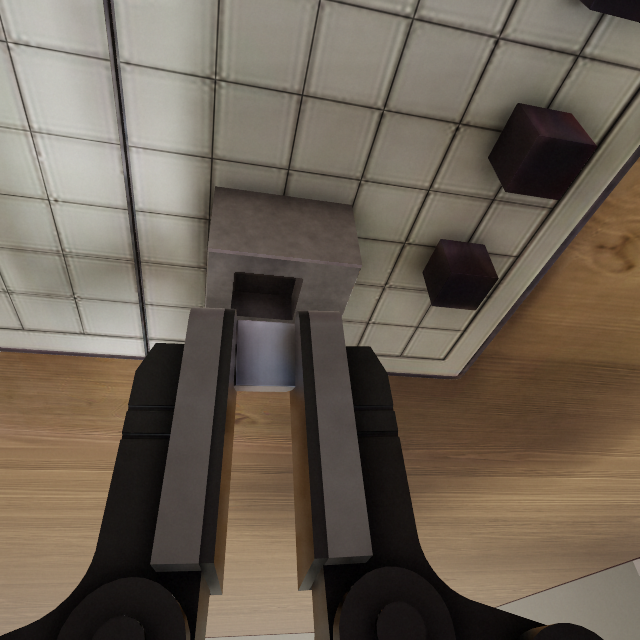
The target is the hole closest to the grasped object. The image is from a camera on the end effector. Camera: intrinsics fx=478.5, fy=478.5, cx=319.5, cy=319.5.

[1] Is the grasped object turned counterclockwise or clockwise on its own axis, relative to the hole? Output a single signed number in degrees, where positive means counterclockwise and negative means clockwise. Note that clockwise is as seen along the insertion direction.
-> -6
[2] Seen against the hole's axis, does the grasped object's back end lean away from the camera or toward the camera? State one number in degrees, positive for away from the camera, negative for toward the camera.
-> 26
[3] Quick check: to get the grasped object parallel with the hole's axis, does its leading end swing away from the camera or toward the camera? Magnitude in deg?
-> 26° away
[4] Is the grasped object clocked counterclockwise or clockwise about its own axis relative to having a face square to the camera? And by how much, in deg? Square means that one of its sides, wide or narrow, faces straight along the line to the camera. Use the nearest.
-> 12° clockwise
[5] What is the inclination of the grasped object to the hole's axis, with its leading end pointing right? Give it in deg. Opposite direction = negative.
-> 0
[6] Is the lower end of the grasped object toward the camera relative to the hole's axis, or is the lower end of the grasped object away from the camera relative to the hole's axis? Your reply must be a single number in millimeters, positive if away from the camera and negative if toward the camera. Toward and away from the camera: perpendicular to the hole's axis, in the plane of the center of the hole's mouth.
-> 0.0
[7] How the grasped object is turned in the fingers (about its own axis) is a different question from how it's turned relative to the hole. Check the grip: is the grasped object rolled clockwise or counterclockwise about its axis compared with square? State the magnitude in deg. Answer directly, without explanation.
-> 11° clockwise
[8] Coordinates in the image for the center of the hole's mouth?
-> x=265, y=297
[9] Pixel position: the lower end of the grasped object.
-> x=263, y=328
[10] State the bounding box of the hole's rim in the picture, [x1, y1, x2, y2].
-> [229, 271, 303, 320]
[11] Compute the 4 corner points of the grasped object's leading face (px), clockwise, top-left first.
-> x=237, y=319, x=303, y=323, x=286, y=335, x=227, y=332
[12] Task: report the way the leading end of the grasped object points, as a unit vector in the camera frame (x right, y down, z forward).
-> [-0.01, -0.97, 0.23]
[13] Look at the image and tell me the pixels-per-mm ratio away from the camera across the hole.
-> 3.6
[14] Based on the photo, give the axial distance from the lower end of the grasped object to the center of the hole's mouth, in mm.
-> 7.3
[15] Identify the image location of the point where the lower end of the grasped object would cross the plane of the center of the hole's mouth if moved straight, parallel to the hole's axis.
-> x=264, y=297
